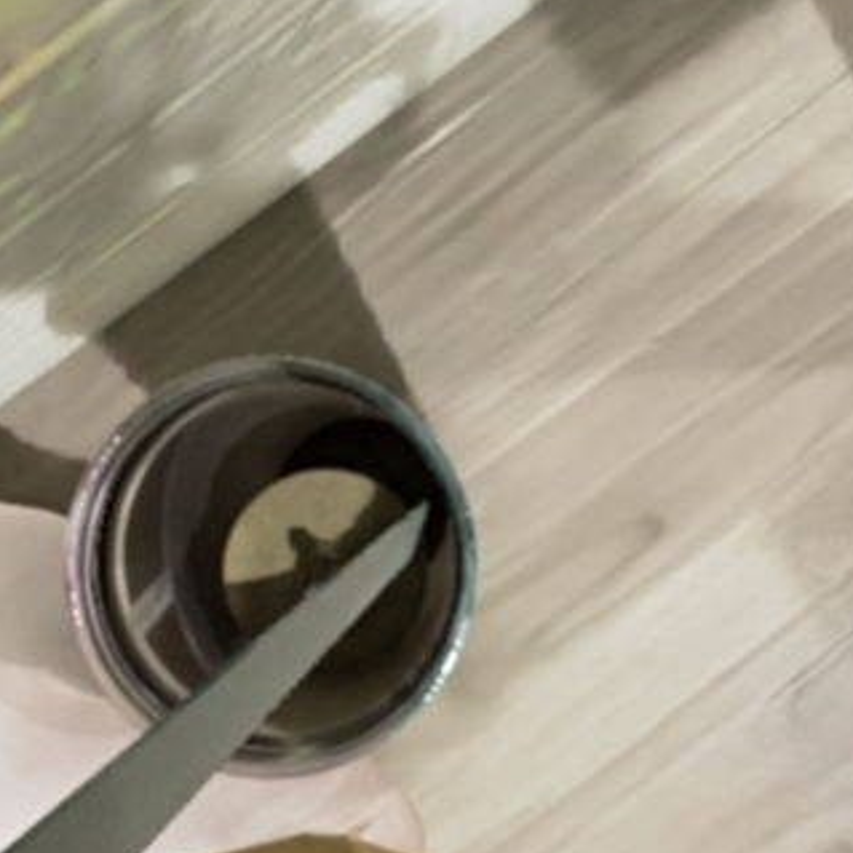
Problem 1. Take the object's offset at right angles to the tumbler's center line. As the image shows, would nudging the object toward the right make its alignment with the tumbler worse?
Yes

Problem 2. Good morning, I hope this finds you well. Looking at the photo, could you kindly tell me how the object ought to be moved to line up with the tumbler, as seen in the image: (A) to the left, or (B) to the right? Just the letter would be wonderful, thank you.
A

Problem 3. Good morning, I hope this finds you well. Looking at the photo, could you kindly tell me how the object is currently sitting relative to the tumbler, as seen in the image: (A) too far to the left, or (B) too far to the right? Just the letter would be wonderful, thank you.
B

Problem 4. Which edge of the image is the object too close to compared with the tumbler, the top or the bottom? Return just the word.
top

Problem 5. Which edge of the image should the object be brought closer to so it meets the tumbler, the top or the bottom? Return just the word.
bottom

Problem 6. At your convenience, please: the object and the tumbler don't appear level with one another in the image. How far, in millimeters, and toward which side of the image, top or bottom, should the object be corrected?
Toward the bottom, 9.5 mm
